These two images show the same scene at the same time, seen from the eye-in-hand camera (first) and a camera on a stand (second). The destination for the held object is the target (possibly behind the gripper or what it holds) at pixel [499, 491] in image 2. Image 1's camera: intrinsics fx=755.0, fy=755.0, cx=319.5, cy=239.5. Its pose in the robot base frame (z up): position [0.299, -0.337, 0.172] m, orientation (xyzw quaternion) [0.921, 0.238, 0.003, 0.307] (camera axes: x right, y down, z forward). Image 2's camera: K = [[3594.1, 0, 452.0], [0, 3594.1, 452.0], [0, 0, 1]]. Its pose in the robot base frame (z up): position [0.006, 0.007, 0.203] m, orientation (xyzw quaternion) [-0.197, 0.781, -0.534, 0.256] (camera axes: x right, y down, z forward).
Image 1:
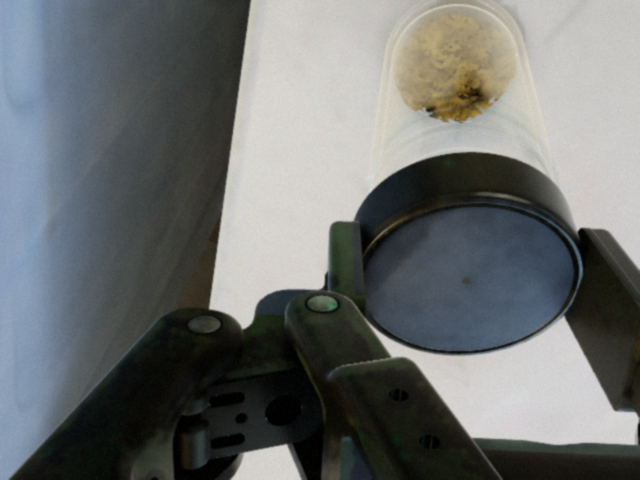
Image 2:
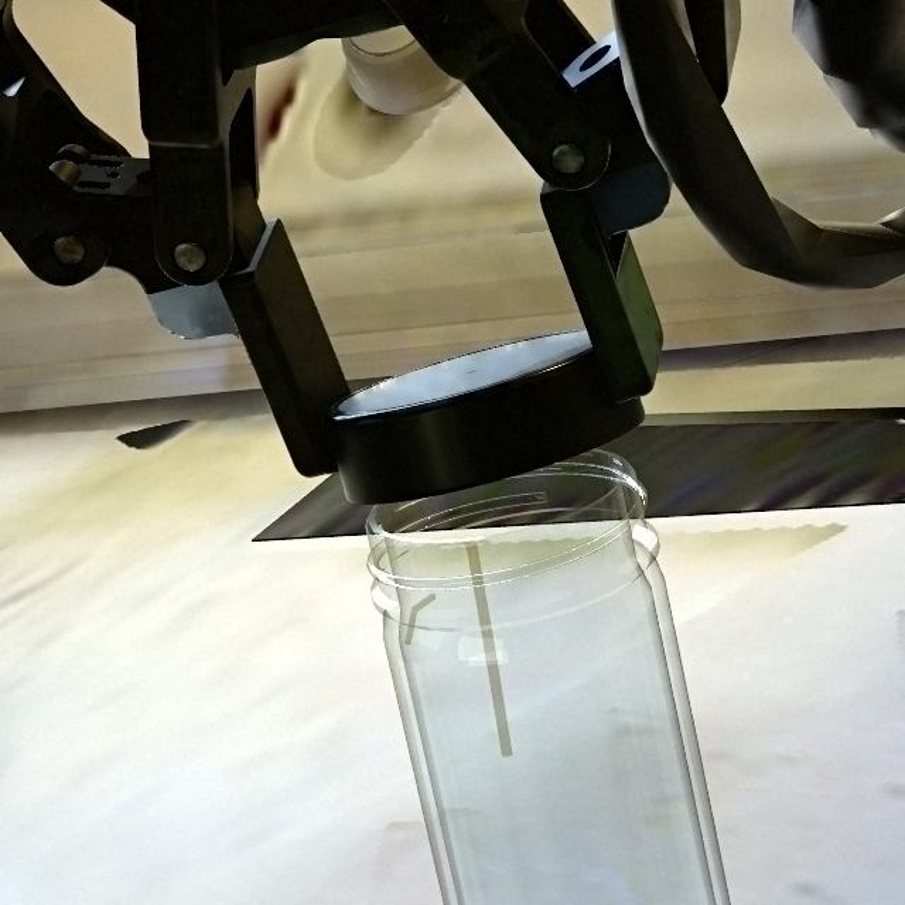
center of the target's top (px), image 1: (461, 224)
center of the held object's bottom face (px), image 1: (459, 239)
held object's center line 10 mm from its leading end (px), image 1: (464, 270)
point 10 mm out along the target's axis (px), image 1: (462, 249)
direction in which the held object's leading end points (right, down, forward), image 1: [0.03, -0.68, 0.73]
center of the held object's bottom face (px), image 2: (495, 457)
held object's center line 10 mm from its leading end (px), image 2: (479, 397)
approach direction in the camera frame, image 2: [0.19, 0.94, 0.30]
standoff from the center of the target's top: 5.8 mm
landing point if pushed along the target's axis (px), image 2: (502, 490)
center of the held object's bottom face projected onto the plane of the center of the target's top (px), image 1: (459, 225)
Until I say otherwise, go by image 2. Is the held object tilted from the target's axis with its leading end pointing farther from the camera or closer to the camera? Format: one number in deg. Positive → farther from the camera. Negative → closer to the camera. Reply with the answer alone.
-9
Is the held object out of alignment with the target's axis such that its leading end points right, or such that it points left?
right
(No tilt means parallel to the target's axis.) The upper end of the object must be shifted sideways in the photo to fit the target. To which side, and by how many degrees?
Right, 4°
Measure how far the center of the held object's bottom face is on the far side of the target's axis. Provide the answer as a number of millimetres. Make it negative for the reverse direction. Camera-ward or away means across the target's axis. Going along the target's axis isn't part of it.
0.2
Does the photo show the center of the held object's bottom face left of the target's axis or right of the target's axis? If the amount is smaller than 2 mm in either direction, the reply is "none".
none
